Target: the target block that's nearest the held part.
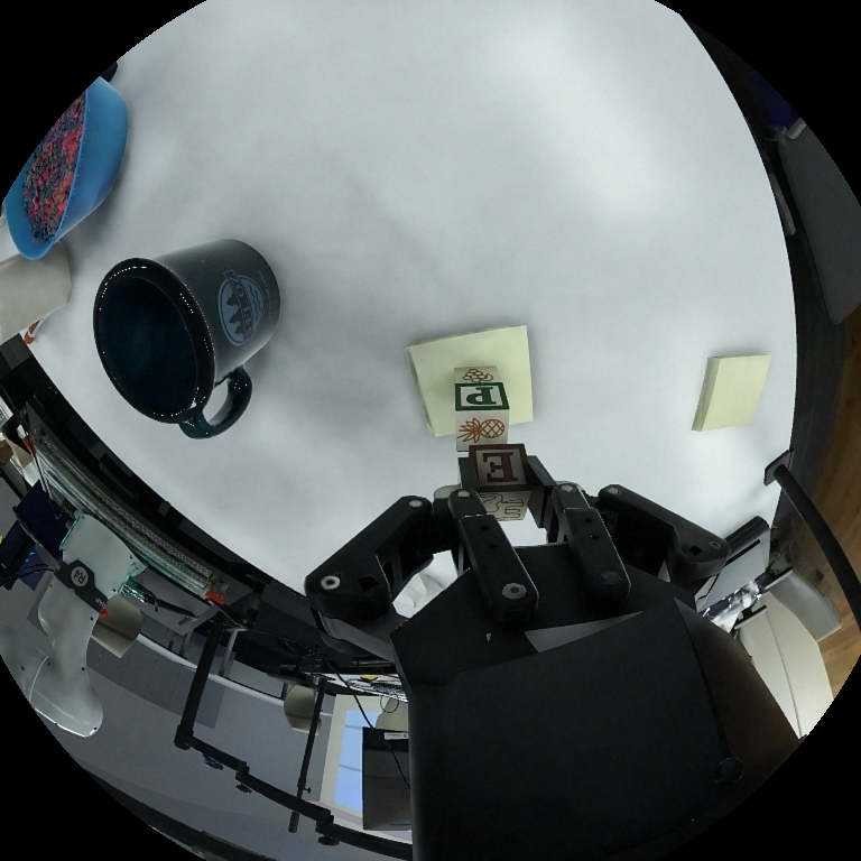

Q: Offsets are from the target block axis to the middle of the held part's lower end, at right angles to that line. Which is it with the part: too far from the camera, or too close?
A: Too far from the camera, 12.7 mm.

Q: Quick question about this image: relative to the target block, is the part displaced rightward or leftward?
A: It's displaced rightward.

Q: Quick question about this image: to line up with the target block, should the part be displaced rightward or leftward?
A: It should be displaced leftward.

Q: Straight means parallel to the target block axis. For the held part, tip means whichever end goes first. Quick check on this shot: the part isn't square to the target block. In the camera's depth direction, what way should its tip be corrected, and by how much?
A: Away from the camera, 9.5°

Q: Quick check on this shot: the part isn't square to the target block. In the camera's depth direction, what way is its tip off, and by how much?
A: Toward the camera, 9.5°

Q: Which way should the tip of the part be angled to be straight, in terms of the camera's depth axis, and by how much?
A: Away from the camera, 9.5°
